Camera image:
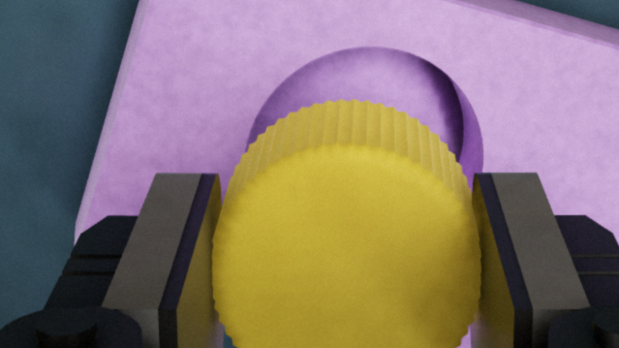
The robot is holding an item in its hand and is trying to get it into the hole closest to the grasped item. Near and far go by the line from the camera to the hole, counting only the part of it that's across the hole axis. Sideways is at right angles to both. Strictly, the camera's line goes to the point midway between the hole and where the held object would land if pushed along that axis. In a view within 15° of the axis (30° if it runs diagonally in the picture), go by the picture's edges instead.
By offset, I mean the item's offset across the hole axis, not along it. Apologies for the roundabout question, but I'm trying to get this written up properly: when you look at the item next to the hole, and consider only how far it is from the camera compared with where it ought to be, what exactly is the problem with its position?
It's too close to the camera
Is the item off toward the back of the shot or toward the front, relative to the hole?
Toward the front
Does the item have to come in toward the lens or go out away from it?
out
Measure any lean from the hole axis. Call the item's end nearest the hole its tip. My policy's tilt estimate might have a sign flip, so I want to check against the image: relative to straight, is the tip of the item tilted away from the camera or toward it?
The tip is tilted away from the camera.
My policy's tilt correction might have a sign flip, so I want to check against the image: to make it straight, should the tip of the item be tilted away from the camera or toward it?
The tip should be tilted toward the camera.
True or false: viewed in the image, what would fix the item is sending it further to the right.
True
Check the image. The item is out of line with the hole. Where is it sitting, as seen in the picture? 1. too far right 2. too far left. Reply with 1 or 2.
2
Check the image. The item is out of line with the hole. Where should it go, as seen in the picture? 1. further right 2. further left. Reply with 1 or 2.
1
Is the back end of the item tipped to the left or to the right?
left
